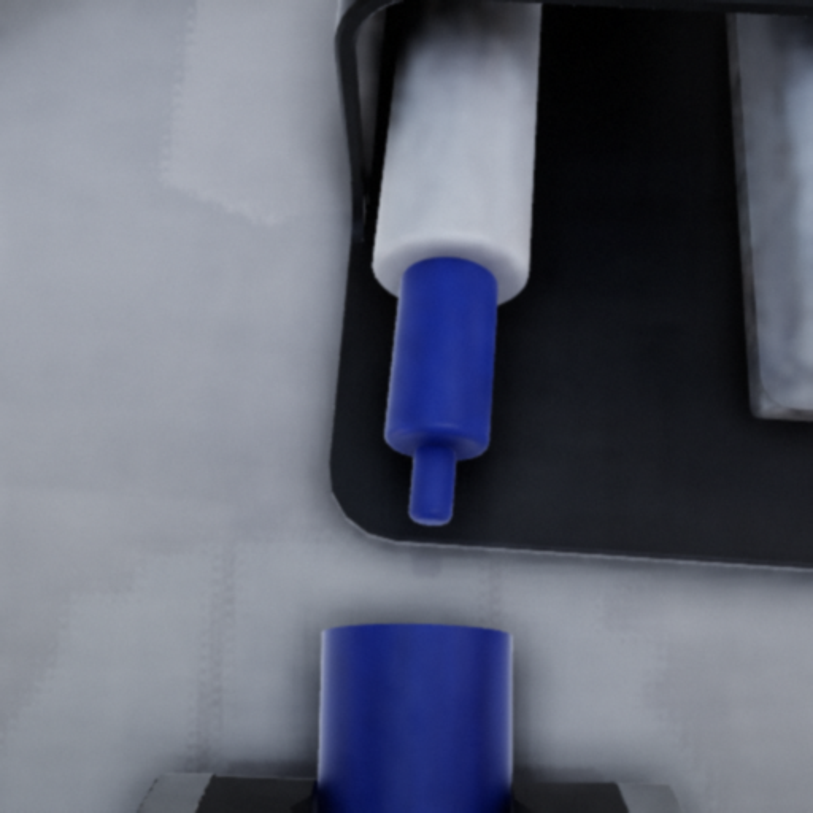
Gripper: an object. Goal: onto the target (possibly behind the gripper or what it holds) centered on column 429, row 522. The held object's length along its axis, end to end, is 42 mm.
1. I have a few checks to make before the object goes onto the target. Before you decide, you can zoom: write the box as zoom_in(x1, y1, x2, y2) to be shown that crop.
zoom_in(280, 393, 700, 813)
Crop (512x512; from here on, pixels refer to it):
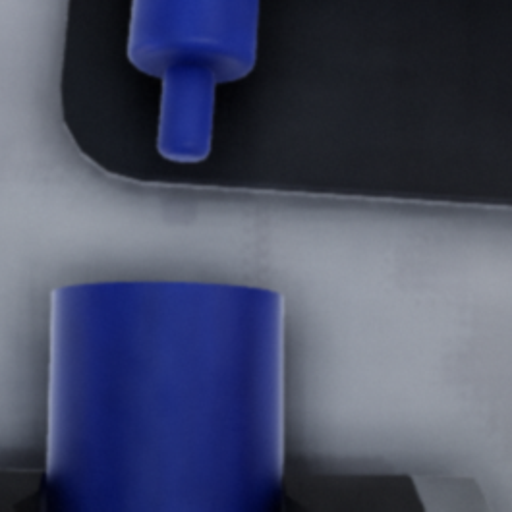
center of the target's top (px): (183, 158)
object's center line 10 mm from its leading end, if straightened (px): (158, 424)
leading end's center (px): (167, 295)

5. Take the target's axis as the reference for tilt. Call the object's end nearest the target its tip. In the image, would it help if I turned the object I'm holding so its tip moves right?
Yes

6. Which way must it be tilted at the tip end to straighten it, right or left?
right
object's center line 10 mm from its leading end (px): (165, 425)
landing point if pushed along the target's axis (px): (176, 165)
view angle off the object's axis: 84 degrees

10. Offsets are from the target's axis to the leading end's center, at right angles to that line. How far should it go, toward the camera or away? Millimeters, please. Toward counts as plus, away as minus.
+3.0 mm
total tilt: 3 degrees
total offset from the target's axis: 3.1 mm
